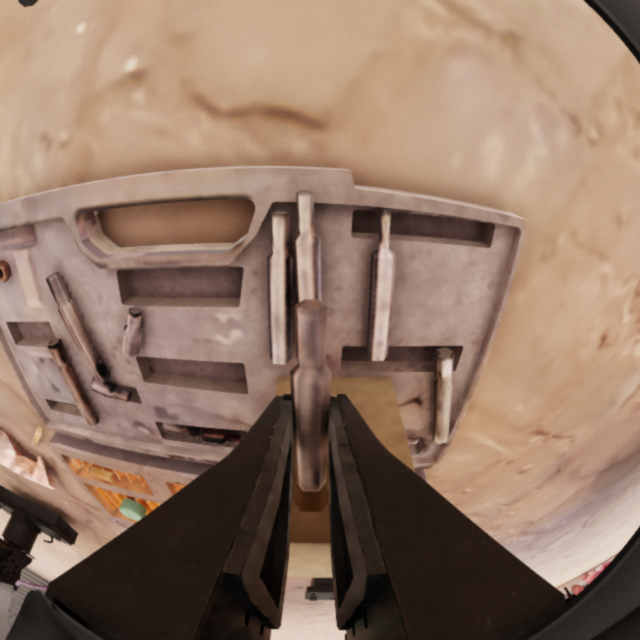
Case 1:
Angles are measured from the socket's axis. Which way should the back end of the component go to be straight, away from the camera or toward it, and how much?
Toward the camera, 2 degrees.

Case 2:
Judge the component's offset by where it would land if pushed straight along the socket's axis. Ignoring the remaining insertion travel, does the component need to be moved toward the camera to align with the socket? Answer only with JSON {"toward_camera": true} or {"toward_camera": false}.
{"toward_camera": true}
